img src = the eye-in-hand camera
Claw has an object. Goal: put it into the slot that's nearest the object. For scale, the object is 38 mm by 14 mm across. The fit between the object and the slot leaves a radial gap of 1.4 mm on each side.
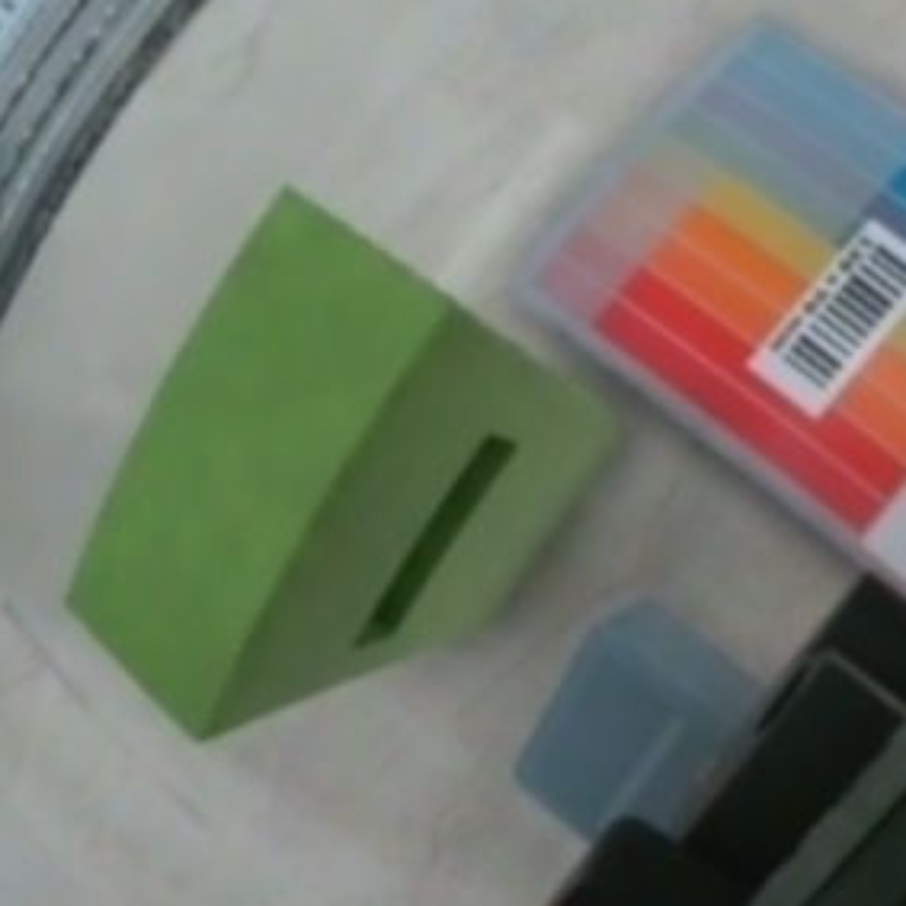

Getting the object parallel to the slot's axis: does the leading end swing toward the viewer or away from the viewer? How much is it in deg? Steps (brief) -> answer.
If it were straight, the object would be seen about 86° from end-on
It's seen about 80° from end-on
Its rear end leans 86 - 80 = 6° toward the viewer, so its leading end points away from the viewer
=> Toward, 6 deg

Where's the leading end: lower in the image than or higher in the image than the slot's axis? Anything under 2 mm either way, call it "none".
Lower

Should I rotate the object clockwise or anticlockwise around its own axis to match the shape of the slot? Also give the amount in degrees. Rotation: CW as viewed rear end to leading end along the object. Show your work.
Across its leading end, its midline runs from (527, 755) to (616, 601)
Matched to the slot, that would run from (506, 770) to (634, 592)
So it's rolled about 23° anticlockwise
=> Clockwise, 23 deg

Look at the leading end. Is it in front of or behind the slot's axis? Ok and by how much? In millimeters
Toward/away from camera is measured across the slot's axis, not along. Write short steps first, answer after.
Leading end at (567, 684), slot at (434, 543)
Gap along the axis ≈ 31.5 mm
Pushed straight in, it lands at (416, 565)
Its miss has a component of 0.8 px toward the viewer
Scale that way ≈ 1.84 px/mm
Offset = 0.8 / 1.84 = 0.4 mm
=> In front, 0.4 mm

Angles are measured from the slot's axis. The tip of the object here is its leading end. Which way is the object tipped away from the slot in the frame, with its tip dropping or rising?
rising

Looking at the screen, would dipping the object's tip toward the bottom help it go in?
Yes

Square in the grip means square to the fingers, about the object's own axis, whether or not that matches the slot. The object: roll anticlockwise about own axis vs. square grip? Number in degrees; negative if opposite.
18

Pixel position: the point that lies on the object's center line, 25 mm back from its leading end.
(692, 784)

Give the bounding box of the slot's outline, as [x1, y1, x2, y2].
[349, 432, 520, 650]

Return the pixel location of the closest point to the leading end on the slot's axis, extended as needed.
(585, 660)

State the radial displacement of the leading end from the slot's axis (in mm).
4.7 mm
